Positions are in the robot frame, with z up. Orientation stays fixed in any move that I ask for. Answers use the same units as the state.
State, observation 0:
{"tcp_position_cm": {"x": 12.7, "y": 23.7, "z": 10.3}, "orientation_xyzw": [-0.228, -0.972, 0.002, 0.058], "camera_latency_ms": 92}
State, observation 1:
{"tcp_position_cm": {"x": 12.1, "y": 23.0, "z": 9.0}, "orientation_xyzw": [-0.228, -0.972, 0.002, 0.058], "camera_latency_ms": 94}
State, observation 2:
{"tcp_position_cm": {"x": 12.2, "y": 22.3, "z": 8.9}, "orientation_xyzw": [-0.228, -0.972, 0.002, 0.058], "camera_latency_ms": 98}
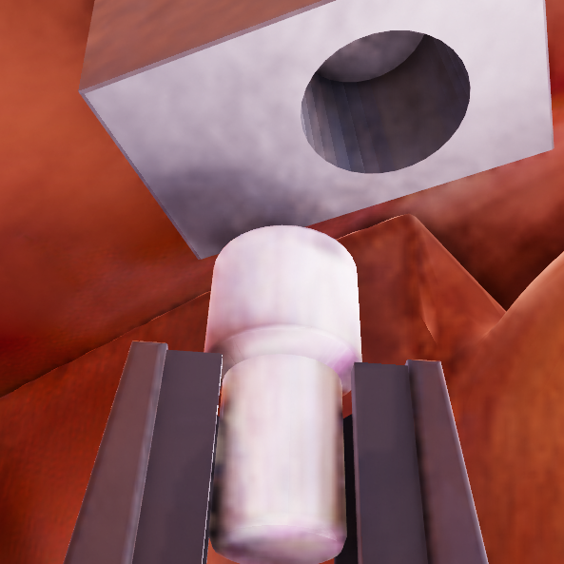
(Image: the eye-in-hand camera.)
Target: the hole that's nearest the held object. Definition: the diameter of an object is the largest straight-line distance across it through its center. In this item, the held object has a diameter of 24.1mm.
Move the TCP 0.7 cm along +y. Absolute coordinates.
{"x": 12.2, "y": 23.0, "z": 8.9}

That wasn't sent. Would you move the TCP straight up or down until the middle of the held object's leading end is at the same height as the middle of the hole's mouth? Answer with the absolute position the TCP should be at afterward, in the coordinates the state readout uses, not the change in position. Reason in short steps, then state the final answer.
Now at {"x": 12.2, "y": 22.3, "z": 8.9}
Move by {"x": 0.0, "y": 0.0, "z": -1.4}
x: 12.2 + 0.0 = 12.2
y: 22.3 + 0.0 = 22.3
z: 8.9 - 1.4 = 7.5
Answer: {"x": 12.2, "y": 22.3, "z": 7.5}

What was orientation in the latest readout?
[-0.228, -0.972, 0.002, 0.058]

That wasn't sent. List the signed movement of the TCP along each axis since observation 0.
{"x": -0.5, "y": -1.4, "z": -1.4}
